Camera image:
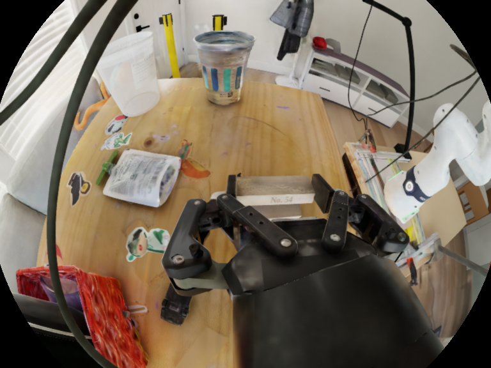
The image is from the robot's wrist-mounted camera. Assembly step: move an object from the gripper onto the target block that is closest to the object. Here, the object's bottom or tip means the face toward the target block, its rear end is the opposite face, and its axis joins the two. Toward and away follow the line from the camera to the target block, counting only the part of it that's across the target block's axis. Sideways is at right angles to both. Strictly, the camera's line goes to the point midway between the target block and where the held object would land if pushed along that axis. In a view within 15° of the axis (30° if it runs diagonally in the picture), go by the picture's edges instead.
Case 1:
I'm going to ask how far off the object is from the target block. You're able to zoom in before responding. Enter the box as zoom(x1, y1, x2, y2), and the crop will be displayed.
zoom(190, 150, 330, 290)
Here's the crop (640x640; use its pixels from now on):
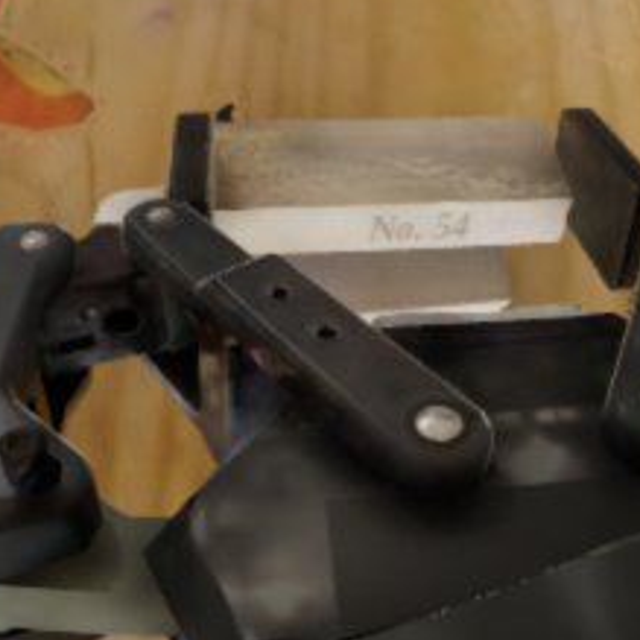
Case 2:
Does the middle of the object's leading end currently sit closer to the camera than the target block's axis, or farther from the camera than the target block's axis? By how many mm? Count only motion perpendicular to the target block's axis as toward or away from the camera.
Farther, 7.9 mm
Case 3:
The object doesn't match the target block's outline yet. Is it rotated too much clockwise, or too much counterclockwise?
It's rotated too much clockwise.
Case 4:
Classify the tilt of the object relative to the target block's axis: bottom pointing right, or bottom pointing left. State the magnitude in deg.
Right, 12 degrees
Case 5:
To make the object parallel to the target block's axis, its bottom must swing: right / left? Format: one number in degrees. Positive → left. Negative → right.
12
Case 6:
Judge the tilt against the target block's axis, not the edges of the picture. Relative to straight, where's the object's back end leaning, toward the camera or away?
It's leaning away from the camera.
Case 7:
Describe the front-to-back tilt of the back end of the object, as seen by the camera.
Leaning away from the camera
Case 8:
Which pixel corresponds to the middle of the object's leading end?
(382, 205)
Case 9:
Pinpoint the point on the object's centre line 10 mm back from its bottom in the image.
(388, 174)
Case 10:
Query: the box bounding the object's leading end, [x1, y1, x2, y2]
[206, 161, 559, 256]
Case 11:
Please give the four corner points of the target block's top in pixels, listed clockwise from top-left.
(185, 221), (494, 204), (515, 301), (192, 327)
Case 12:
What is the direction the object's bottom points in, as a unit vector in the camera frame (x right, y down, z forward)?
[-0.02, 0.70, 0.71]
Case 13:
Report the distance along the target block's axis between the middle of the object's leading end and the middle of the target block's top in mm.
16.8 mm
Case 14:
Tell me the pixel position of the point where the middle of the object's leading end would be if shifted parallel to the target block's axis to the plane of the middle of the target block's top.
(366, 234)
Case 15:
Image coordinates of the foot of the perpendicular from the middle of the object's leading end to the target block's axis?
(370, 236)
